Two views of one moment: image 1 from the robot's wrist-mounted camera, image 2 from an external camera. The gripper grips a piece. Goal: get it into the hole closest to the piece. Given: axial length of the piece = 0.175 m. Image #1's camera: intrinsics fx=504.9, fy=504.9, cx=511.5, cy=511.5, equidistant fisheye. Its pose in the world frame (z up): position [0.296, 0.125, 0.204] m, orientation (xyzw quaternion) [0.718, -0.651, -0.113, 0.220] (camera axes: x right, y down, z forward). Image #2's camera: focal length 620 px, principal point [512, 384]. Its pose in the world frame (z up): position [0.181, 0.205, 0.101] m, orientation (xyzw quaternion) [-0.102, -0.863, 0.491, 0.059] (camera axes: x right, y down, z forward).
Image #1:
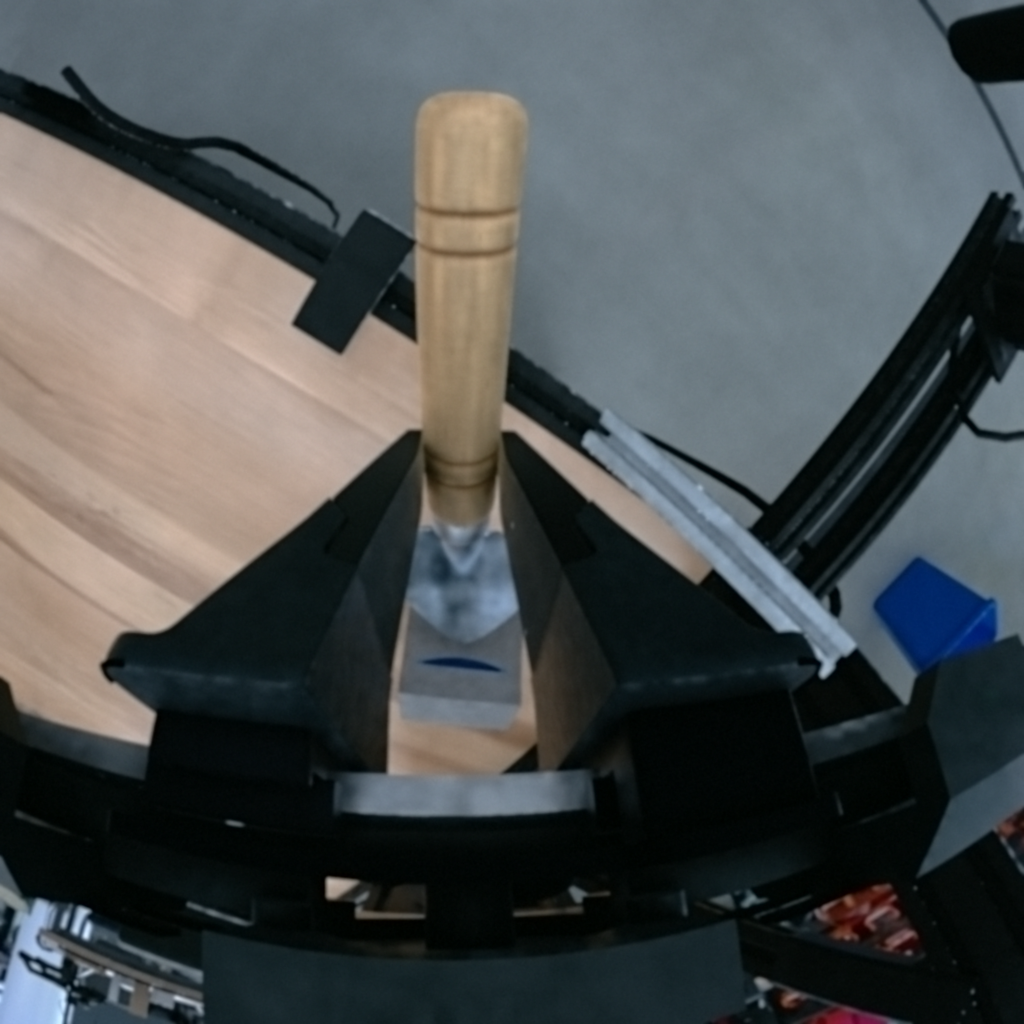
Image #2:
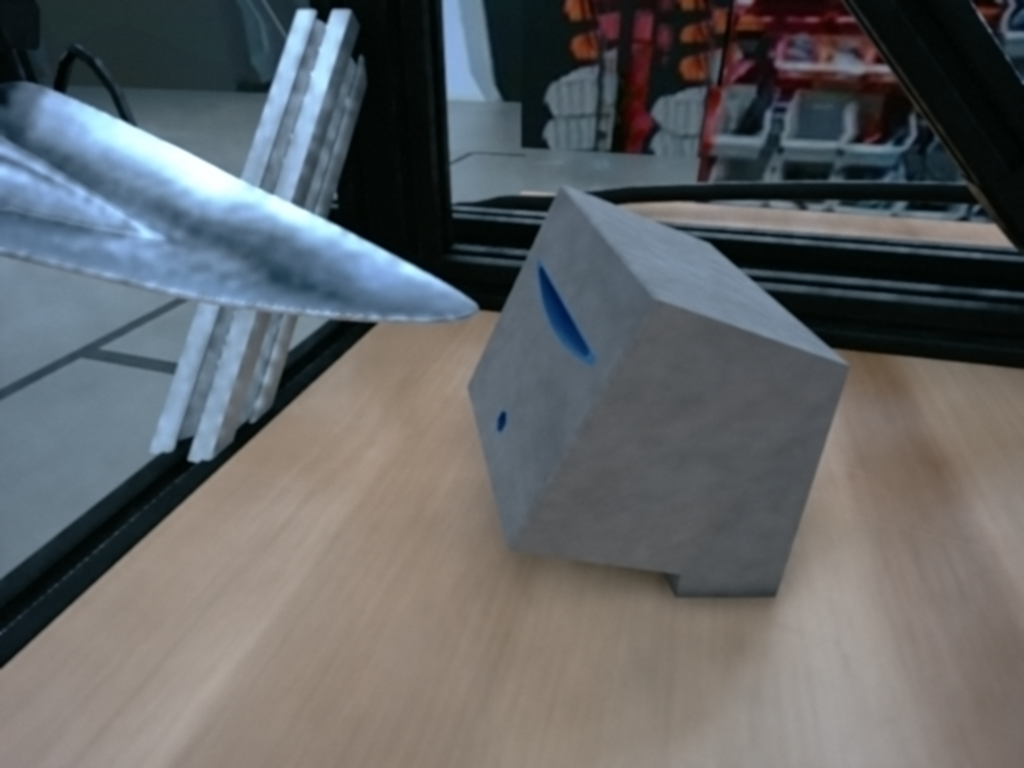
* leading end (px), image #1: [463, 642]
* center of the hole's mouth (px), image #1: [462, 663]
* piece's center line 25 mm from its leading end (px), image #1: [462, 611]
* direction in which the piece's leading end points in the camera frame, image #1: [-0.08, 0.64, 0.76]
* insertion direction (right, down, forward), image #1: [-0.17, 0.63, 0.75]
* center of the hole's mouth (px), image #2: [557, 313]
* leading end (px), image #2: [477, 308]
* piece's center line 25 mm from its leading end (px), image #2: [329, 270]
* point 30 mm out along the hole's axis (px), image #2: [393, 263]
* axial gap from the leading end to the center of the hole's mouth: 14.3 mm
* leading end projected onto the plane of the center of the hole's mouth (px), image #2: [551, 330]
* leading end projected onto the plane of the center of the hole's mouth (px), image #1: [460, 656]

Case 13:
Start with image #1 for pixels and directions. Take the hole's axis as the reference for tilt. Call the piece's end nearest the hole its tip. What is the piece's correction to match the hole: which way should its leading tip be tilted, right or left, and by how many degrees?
Left, 5 degrees

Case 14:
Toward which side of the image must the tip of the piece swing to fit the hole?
Left

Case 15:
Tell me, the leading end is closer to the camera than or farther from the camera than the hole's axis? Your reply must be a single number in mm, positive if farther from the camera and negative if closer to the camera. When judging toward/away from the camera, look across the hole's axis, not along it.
2.8

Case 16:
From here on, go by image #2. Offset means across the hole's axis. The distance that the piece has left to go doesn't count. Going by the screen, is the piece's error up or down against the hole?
The error is down on the screen.

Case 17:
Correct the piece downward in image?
No
